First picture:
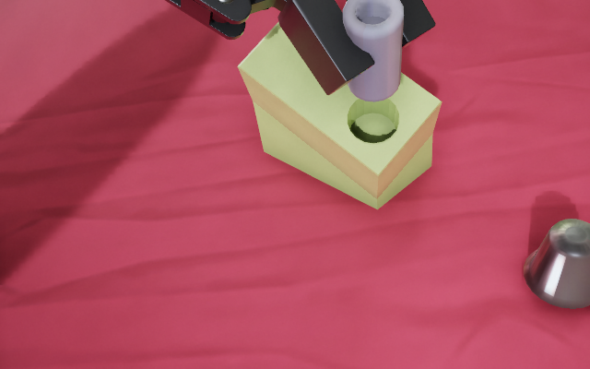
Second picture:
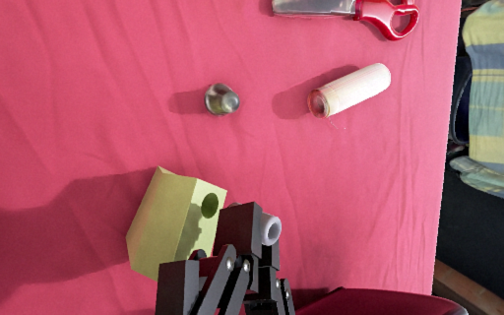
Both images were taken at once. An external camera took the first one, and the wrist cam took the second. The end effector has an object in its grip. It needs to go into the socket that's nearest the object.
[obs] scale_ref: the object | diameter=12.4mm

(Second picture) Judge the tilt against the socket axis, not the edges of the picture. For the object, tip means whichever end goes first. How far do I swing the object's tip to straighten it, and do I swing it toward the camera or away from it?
8°, toward the camera

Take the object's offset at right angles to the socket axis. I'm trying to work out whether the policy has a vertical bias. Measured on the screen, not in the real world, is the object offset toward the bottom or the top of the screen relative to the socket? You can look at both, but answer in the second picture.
Bottom

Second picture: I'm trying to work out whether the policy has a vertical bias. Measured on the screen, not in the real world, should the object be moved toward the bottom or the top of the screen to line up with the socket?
Top

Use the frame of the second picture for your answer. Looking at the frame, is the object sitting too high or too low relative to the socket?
Too low

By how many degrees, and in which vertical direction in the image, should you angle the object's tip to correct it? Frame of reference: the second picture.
7° down

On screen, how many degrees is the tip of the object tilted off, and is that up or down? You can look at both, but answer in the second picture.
7°, up

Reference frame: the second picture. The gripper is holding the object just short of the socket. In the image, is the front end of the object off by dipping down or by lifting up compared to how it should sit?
up

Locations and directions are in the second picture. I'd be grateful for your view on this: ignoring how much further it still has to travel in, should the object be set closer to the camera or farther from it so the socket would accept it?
farther

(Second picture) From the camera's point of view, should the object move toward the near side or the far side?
Toward the far side.

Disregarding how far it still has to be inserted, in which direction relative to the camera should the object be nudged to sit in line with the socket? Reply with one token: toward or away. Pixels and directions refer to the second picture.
away
